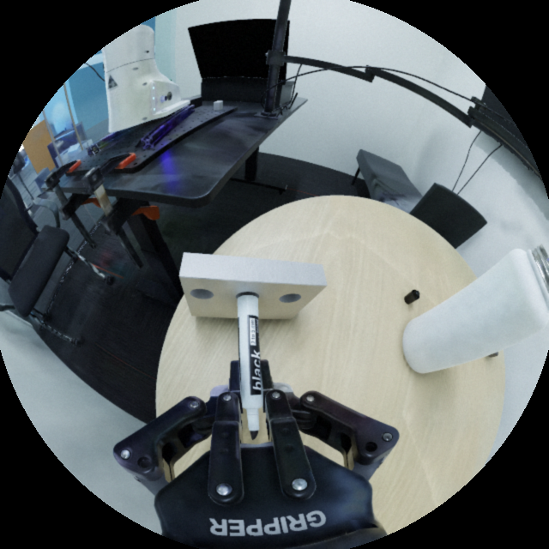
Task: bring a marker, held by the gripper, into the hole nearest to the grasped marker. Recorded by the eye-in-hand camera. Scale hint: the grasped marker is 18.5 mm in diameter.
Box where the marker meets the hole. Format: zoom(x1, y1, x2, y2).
zoom(200, 280, 300, 380)
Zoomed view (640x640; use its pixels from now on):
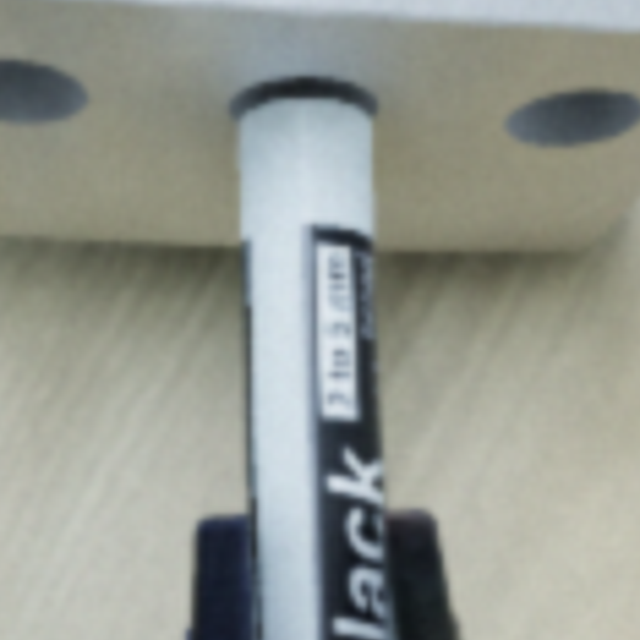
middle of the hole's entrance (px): [303, 109]
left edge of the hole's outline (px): [228, 110]
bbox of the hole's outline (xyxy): [228, 77, 378, 138]
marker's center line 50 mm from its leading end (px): [315, 485]
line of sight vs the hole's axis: 66°
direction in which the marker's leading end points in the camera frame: [-0.07, -0.86, 0.51]
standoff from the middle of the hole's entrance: 1.0 mm
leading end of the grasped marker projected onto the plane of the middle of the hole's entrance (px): [305, 118]
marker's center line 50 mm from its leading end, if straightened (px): [320, 485]
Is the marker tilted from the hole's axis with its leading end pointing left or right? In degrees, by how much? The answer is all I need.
right, 1°
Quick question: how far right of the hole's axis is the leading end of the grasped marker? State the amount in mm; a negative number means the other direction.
0.2
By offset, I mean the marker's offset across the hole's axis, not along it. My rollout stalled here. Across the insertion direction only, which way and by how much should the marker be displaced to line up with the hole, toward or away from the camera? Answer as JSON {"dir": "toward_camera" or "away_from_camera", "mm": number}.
{"dir": "toward_camera", "mm": 3.0}
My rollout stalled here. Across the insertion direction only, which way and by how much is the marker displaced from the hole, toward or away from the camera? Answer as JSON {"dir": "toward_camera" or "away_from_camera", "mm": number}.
{"dir": "away_from_camera", "mm": 3.0}
